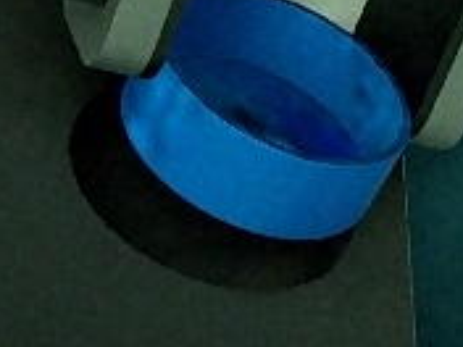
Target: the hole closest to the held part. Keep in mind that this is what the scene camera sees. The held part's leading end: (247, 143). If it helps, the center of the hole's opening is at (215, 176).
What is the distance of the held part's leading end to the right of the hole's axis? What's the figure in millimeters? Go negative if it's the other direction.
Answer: 1.6
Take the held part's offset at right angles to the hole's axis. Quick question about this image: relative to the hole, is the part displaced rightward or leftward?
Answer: It's displaced rightward.
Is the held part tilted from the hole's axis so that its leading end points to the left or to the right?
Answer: left
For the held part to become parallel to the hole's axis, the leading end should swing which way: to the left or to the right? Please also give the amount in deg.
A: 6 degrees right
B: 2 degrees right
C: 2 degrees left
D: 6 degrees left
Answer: B
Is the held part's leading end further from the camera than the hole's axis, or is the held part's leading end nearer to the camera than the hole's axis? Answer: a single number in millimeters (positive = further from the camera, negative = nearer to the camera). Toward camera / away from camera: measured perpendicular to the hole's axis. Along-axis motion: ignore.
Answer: 4.3
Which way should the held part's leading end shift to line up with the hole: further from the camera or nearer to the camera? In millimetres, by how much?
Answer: nearer, 4.3 mm
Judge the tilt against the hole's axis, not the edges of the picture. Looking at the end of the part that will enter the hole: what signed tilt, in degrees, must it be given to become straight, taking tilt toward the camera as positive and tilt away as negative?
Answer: -3°
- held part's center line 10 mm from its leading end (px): (285, 74)
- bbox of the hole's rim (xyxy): [69, 76, 353, 291]
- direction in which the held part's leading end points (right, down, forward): [-0.43, 0.77, 0.47]
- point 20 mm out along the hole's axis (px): (282, 36)
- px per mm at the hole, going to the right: 9.2
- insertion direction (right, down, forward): [-0.39, 0.76, 0.52]
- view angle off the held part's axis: 56 degrees
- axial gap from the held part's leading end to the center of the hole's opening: 2.7 mm
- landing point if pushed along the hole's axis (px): (239, 160)
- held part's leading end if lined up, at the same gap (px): (224, 158)
